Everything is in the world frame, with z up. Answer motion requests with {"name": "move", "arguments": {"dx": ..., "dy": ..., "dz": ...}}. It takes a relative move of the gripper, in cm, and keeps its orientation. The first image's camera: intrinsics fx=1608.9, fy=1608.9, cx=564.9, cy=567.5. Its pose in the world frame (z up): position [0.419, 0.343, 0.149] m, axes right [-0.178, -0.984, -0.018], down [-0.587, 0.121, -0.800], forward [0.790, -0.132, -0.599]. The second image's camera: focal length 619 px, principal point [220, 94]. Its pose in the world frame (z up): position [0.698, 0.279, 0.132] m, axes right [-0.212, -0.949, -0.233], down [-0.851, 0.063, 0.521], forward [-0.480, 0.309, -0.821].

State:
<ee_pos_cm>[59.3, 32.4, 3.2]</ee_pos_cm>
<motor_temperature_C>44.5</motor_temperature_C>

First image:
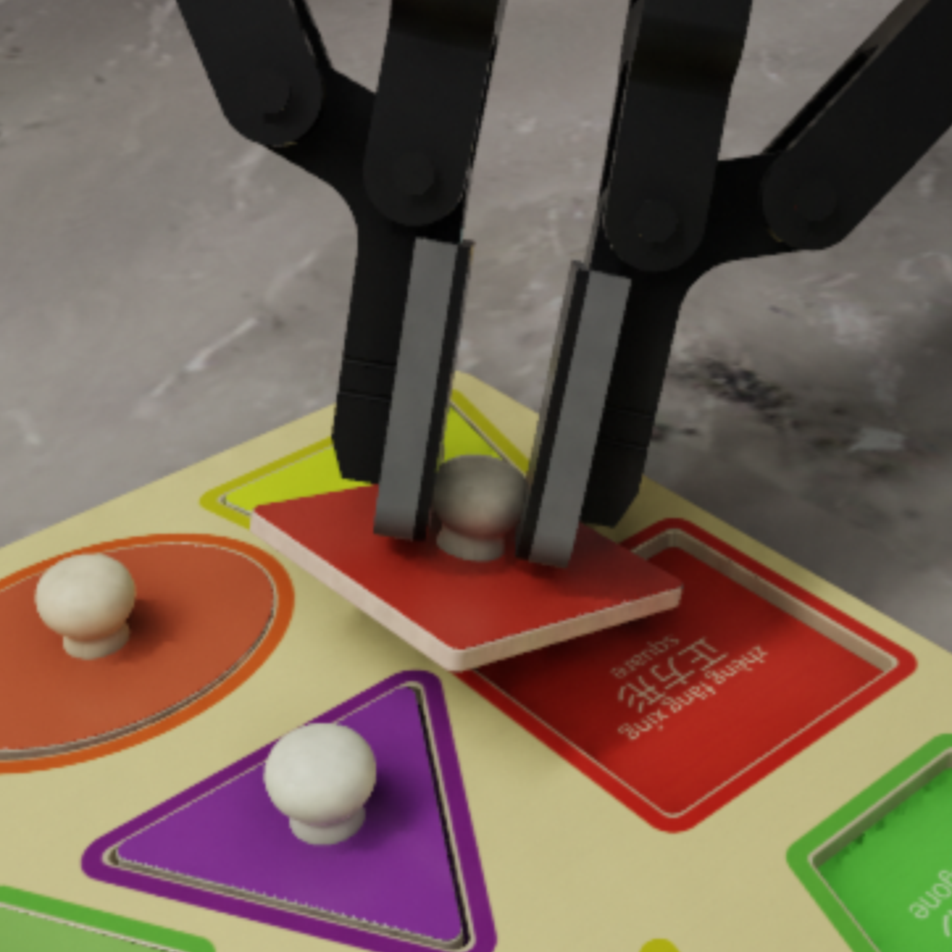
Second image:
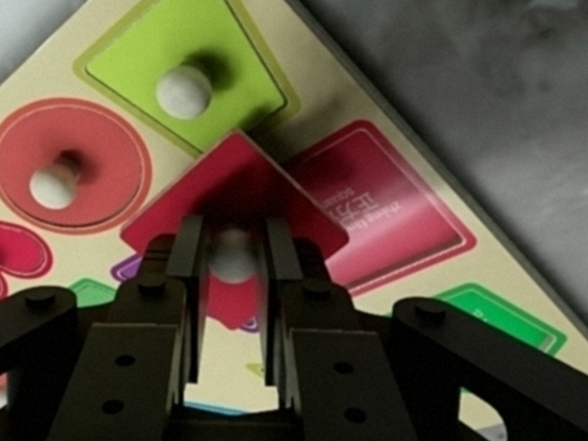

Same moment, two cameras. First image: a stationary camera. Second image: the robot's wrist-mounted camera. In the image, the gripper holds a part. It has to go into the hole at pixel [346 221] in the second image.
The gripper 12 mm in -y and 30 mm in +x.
{"name": "move", "arguments": {"dx": 3.0, "dy": -1.2, "dz": 0.0}}
